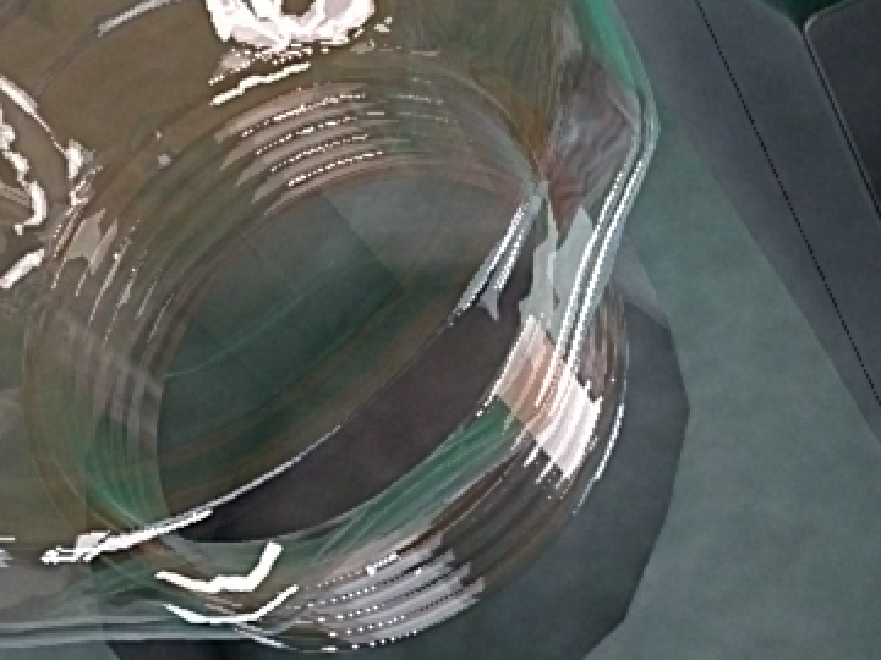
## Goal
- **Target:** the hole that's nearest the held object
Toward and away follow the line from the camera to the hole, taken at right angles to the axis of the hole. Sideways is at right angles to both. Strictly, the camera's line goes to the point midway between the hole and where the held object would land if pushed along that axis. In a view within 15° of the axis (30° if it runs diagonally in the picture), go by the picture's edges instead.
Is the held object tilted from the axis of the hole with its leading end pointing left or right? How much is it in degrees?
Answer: Left, 1°
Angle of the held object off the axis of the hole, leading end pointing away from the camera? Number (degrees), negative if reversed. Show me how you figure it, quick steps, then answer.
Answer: If it were straight, the held object would be seen about 34° from end-on
It's seen about 34° from end-on
Its rear end leans 34 - 34 = 0°
Answer: 0
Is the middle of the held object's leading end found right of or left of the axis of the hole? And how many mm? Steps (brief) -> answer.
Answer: Leading end at (371, 385), hole at (369, 436)
Gap along the axis ≈ 9.1 mm
Pushed straight in, it lands at (412, 428)
Its miss has a component of 36.3 px right
Scale that way ≈ 11.83 px/mm
Offset = 36.3 / 11.83 = 3.1 mm
Answer: Right, 3.1 mm
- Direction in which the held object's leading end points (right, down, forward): [0.37, 0.59, 0.72]
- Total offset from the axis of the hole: 4.0 mm
